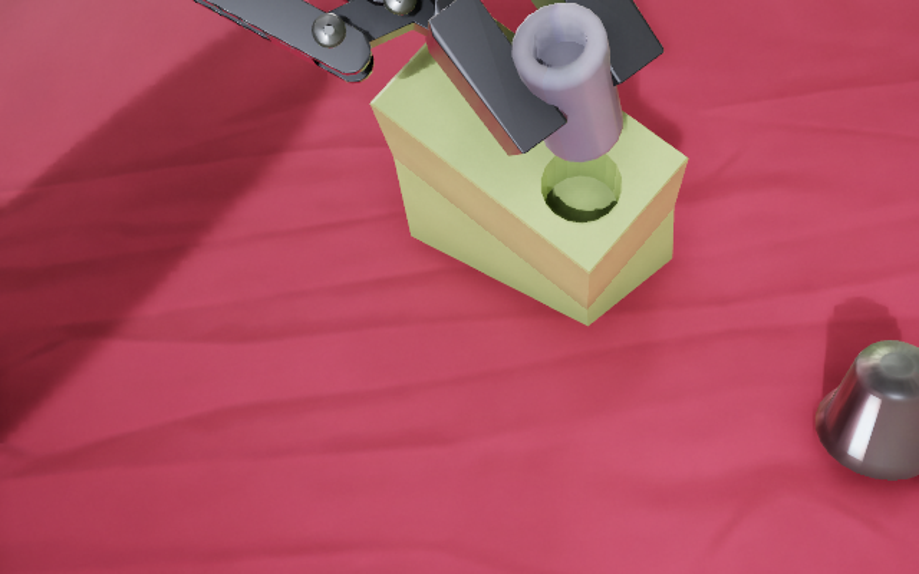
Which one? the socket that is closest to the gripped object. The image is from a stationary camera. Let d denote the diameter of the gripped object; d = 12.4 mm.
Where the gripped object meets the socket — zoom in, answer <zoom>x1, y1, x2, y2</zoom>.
<zoom>460, 0, 710, 250</zoom>
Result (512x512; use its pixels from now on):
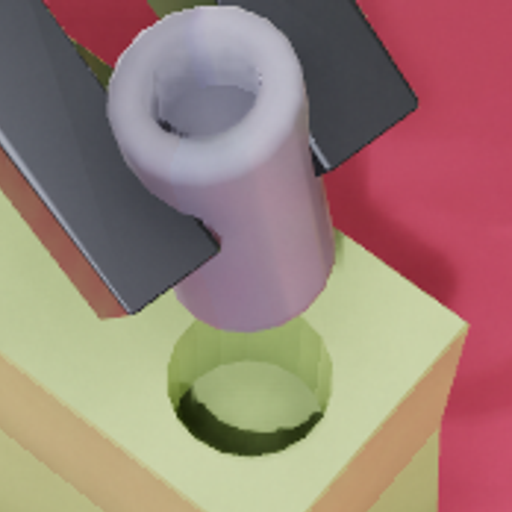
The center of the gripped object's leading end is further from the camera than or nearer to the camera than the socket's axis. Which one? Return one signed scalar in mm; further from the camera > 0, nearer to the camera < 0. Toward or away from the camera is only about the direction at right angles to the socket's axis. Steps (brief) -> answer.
Leading end at (251, 260), socket at (249, 378)
Gap along the axis ≈ 16.5 mm
Pushed straight in, it lands at (249, 343)
Its miss has a component of 34.6 px further from the camera
Scale that way ≈ 11.57 px/mm
Offset = 34.6 / 11.57 = 3.0 mm
=> +3.0
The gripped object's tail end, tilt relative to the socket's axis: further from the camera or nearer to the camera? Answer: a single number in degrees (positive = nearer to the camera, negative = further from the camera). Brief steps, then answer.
Leading end at (251, 260)
20 mm back along its center line: (212, 124)
If it were straight, that would be at (254, 131)
The difference has a component of 9.0 px further from the camera
At about 14.12 px/mm, that's 9.0 / 14.12 = 0.6 mm
Its tail end leans asin(0.6 / 20) = 2° that way, so its leading end points nearer to the camera
=> -2
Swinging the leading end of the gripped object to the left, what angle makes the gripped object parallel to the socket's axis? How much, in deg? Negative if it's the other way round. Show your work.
Leading end at (251, 260)
20 mm back along its center line: (212, 124)
If it were straight, that would be at (254, 131)
The difference has a component of 42.3 px to the left
At about 15.63 px/mm, that's 42.3 / 15.63 = 2.7 mm
Its tail end leans asin(2.7 / 20) = 8° that way, so its leading end points to the right
=> +8
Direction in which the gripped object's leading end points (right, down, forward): [0.24, 0.29, 0.93]
